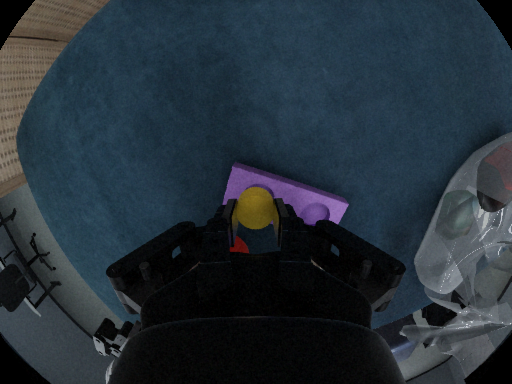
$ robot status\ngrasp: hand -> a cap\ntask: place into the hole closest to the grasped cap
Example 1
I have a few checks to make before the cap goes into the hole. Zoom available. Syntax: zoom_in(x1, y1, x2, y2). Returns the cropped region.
zoom_in(220, 140, 330, 250)
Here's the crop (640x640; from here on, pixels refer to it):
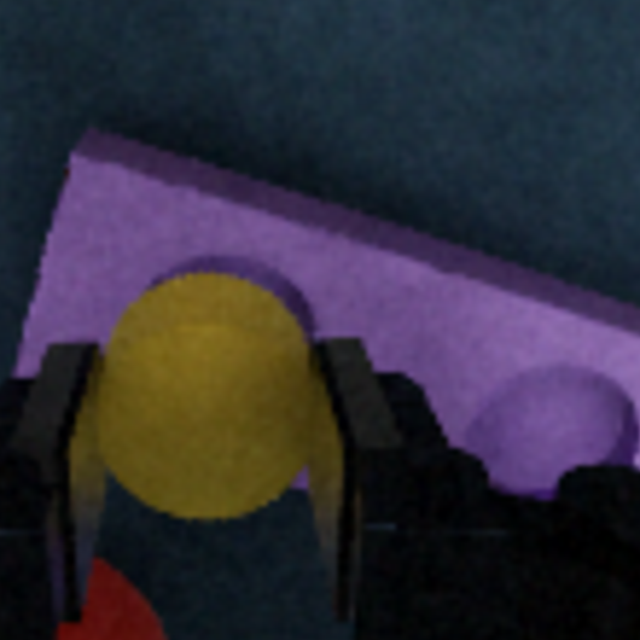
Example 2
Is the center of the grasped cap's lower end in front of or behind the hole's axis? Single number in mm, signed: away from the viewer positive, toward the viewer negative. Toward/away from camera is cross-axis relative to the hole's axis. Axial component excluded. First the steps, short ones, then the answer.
Leading end at [207, 368], hole at [223, 343]
Gap along the axis ≈ 29.7 mm
Pushed straight in, it lands at [222, 290]
Its miss has a component of 52.3 px toward the viewer
Scale that way ≈ 5.45 px/mm
Offset = 52.3 / 5.45 = 9.6 mm
Answer: -9.6
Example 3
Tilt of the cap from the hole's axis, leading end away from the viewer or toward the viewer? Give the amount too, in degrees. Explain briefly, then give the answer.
If it were straight, the cap would be seen about 26° from end-on
It's seen about 25° from end-on
Its back end leans 26 - 25 = 1° toward the viewer, so its leading end points away from the viewer
Answer: Away, 1°
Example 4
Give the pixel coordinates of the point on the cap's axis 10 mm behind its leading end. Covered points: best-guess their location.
[206, 399]
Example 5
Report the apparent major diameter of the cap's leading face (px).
206 px
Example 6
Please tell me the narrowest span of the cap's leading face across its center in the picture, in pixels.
186 px
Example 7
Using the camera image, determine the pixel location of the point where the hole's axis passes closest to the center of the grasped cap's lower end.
[209, 428]
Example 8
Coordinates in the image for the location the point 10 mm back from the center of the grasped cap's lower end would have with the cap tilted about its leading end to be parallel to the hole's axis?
[201, 400]
